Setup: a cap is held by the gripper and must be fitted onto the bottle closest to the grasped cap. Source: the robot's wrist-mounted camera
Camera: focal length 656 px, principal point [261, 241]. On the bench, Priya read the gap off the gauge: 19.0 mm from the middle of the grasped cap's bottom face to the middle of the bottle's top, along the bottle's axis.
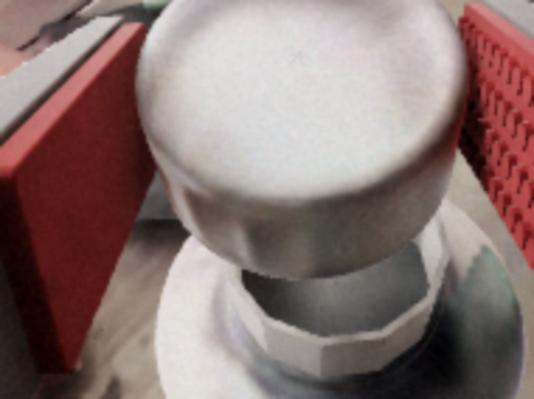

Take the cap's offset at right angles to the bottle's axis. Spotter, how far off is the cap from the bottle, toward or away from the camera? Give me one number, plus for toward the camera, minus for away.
-6.3 mm
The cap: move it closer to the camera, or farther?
Closer
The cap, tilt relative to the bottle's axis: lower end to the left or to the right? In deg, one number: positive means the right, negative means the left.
-1
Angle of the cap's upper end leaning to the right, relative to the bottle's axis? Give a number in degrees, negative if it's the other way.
+1
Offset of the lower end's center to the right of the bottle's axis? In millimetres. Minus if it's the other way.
-4.8
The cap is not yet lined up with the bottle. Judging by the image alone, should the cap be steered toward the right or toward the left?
Toward the right
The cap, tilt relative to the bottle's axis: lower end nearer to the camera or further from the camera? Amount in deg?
Further, 5°
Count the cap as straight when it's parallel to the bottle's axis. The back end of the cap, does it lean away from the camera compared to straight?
No
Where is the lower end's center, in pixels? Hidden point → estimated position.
[304, 149]
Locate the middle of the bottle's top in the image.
[334, 240]
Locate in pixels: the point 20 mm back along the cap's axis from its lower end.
[302, 68]
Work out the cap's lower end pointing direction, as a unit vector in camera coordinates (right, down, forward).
[0.08, 0.45, 0.89]
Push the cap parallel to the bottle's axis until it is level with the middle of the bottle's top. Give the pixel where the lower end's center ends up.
[308, 212]
